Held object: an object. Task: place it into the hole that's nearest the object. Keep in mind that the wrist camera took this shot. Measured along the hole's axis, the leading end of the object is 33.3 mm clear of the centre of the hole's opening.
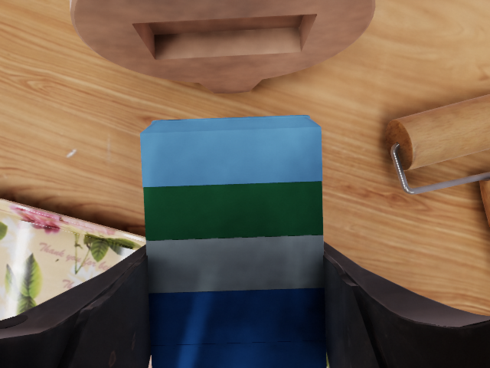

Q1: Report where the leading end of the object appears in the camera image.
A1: [231, 122]
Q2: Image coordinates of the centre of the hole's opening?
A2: [226, 39]
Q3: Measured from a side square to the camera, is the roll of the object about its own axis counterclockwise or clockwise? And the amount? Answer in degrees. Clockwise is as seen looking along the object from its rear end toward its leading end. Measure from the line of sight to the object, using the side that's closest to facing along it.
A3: counterclockwise, 2.3°
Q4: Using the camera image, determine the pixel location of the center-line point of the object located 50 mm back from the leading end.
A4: [236, 246]
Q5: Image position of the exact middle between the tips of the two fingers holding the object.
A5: [236, 238]
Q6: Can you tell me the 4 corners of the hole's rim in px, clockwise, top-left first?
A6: [131, 23], [317, 13], [301, 52], [155, 59]
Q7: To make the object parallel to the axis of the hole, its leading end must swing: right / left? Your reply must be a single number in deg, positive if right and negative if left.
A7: -1.2
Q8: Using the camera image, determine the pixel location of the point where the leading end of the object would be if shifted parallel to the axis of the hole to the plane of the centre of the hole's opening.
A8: [227, 39]
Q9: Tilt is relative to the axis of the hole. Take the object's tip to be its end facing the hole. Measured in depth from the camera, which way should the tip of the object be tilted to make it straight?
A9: Away from the camera
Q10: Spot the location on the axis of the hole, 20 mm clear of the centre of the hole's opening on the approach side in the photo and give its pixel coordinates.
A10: [229, 89]
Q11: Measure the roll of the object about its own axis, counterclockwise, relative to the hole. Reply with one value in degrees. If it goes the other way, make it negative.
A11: 1.2
